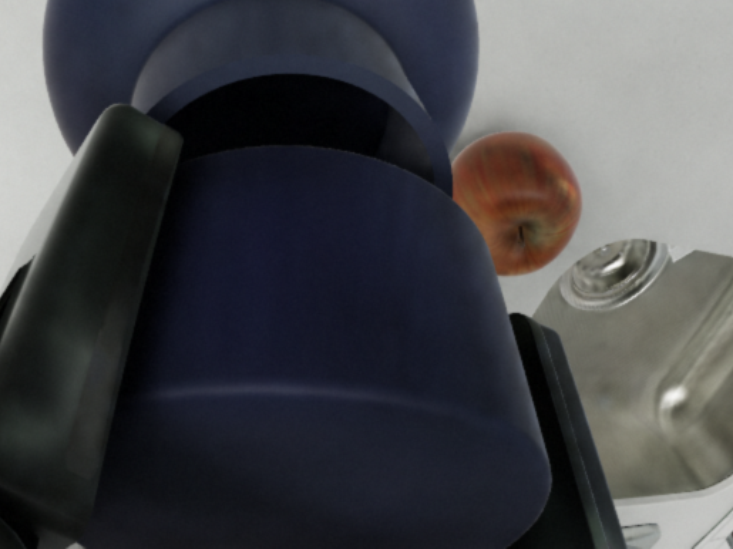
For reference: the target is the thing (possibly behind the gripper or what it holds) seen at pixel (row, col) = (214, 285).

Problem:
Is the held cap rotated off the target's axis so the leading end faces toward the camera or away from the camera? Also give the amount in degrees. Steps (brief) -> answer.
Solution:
Leading end at (290, 303)
20 mm back along its center line: (287, 468)
If it were straight, that would be at (313, 454)
The difference has a component of 12.7 px away from the camera
At about 6.5 px/mm, that's 12.7 / 6.5 = 2.0 mm
Its tail end leans asin(2.0 / 20) = 6° that way, so its leading end points toward the camera
Answer: toward, 6°
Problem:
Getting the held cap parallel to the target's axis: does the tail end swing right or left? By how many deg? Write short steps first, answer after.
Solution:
Leading end at (290, 303)
20 mm back along its center line: (287, 468)
If it were straight, that would be at (313, 454)
The difference has a component of 28.4 px left
At about 11.92 px/mm, that's 28.4 / 11.92 = 2.4 mm
Its tail end leans asin(2.4 / 20) = 7° that way, so its leading end points right
Answer: right, 7°
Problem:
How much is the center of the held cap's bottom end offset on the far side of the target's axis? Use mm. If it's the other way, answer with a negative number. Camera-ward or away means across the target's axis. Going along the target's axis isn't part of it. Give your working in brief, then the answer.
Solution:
Leading end at (290, 303), target at (285, 214)
Gap along the axis ≈ 5.5 mm
Pushed straight on, it lands at (286, 271)
Its miss has a component of 56.0 px away from the camera
Scale that way ≈ 7.28 px/mm
Offset = 56.0 / 7.28 = 7.7 mm
Answer: 7.7
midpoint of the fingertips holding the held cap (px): (307, 275)
